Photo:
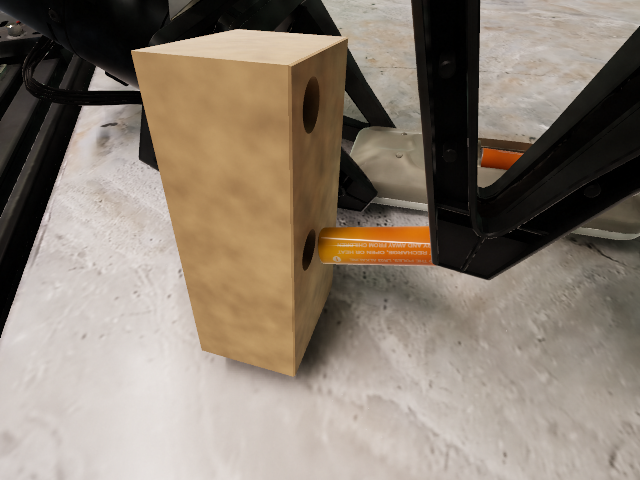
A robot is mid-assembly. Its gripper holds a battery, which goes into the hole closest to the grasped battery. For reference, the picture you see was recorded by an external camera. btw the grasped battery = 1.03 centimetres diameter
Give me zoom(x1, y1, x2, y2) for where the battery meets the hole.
zoom(280, 160, 460, 340)
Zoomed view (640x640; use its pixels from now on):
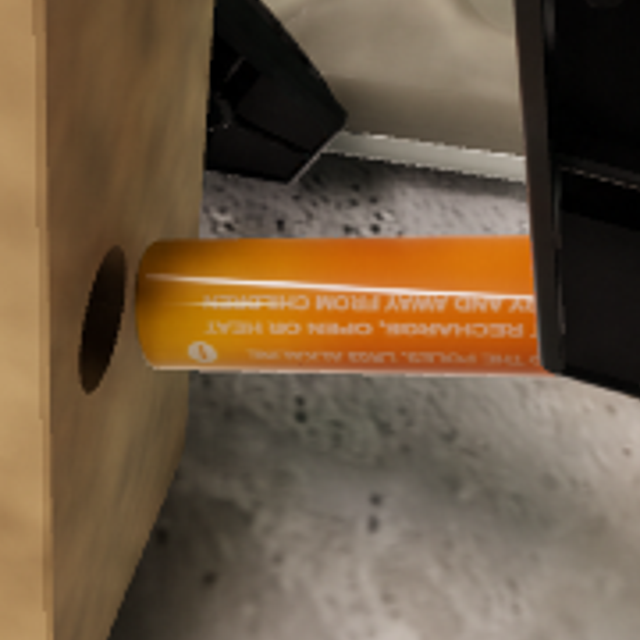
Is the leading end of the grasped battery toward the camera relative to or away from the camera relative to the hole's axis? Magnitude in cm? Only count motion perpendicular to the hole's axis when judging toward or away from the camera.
0.21 cm away
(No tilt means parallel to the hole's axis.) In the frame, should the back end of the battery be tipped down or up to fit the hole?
down
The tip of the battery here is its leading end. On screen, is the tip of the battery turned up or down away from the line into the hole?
down
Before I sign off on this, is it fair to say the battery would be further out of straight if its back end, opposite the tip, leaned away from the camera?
No
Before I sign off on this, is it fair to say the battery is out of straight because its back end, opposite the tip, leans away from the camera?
No
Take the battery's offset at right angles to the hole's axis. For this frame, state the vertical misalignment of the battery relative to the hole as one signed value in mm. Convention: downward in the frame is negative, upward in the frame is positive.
+1.9 mm
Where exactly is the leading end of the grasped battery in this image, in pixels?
[149, 304]
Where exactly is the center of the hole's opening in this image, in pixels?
[103, 319]
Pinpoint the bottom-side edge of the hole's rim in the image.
[88, 393]
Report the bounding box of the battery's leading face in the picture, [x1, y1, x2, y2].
[127, 240, 170, 368]
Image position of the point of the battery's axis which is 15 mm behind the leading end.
[336, 305]
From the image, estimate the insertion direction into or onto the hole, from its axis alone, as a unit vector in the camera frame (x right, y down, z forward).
[-0.96, -0.19, 0.22]
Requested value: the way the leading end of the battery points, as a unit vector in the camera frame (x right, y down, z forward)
[-0.94, 0.00, 0.34]
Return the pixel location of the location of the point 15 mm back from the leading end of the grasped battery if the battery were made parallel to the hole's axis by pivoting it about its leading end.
[335, 341]
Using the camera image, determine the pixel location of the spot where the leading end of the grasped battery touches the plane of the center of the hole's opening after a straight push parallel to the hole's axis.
[114, 297]
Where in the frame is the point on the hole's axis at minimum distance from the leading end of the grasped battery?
[139, 326]
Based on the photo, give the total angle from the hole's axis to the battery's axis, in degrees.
12.9
